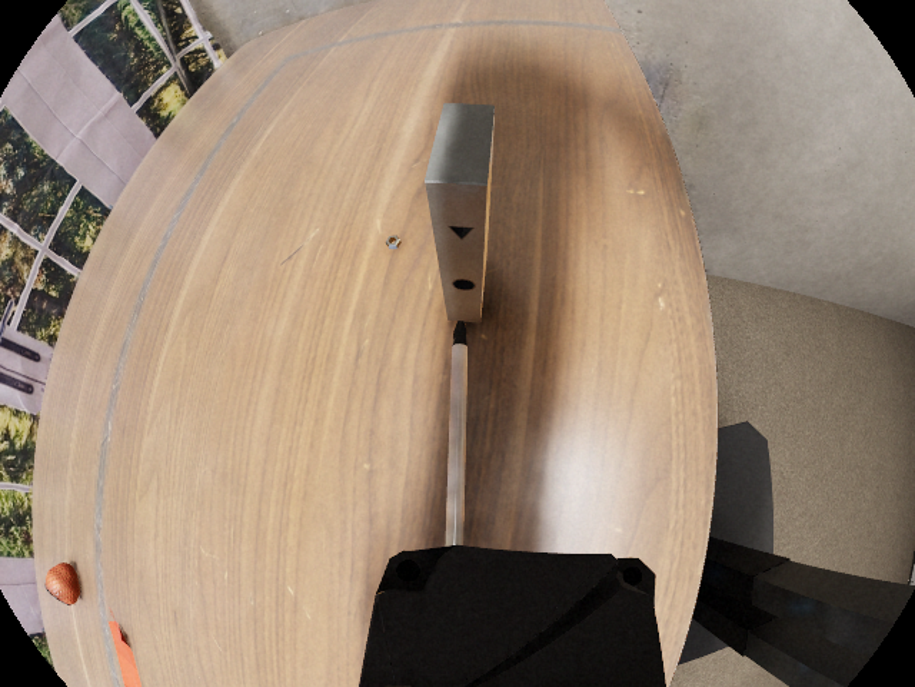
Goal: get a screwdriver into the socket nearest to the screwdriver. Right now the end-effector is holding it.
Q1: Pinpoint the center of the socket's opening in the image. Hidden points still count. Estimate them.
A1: (463, 284)
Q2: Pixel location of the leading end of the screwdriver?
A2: (460, 321)
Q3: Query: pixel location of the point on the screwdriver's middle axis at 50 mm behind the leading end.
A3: (456, 449)
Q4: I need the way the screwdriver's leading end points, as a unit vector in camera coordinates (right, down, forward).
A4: [0.03, -0.91, 0.41]
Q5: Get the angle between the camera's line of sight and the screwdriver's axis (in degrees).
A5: 62 degrees
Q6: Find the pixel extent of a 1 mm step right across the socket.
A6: 2.3
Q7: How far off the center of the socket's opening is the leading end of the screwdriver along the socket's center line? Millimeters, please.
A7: 19.8 mm
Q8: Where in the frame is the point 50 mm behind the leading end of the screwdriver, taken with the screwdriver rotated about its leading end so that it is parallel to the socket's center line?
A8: (445, 449)
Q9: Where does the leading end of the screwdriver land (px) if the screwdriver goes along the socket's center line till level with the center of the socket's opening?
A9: (465, 278)
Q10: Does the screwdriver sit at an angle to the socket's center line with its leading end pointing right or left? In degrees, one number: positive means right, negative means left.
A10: -5
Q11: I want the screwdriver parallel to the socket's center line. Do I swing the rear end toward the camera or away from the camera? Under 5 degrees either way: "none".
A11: Away
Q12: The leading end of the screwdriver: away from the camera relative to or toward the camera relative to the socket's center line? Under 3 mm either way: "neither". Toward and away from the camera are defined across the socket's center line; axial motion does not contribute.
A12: Toward
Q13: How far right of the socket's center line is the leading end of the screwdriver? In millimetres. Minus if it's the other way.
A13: +0.5
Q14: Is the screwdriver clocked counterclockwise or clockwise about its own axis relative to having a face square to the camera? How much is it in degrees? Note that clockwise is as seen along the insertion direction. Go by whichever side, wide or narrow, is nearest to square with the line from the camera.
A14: Can't tell exactly from this view: probably between 37 degrees clockwise and 7 degrees counterclockwise. I'd look again from closer, or from another side.
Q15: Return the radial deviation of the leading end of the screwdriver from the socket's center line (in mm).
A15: 6.2 mm
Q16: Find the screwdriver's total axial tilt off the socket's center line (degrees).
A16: 8 degrees
